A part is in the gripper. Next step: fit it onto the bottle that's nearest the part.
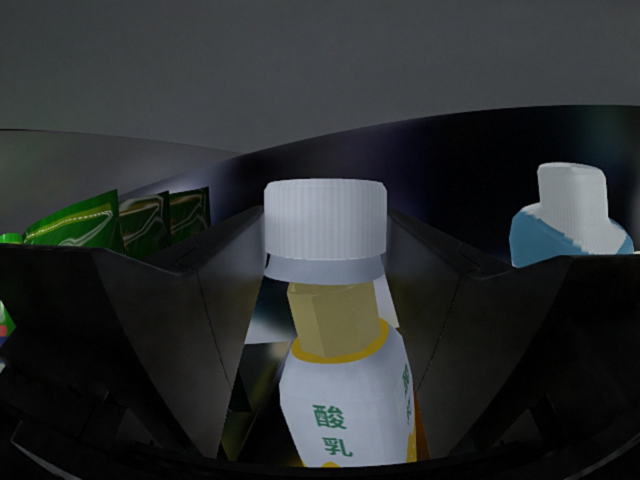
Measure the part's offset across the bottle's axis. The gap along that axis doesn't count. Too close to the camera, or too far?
Too close.

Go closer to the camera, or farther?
Farther.

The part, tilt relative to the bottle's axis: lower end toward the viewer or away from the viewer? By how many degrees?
Toward, 4°

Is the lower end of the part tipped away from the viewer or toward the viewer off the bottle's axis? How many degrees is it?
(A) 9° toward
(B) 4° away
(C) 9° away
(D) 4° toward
D
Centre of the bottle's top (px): (328, 279)
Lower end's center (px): (325, 270)
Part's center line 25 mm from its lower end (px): (325, 188)
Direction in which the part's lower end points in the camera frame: [0.00, 0.99, 0.11]
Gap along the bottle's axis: 6.7 mm
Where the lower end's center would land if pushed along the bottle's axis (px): (329, 290)
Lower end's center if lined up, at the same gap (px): (325, 260)
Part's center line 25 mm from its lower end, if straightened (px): (308, 189)
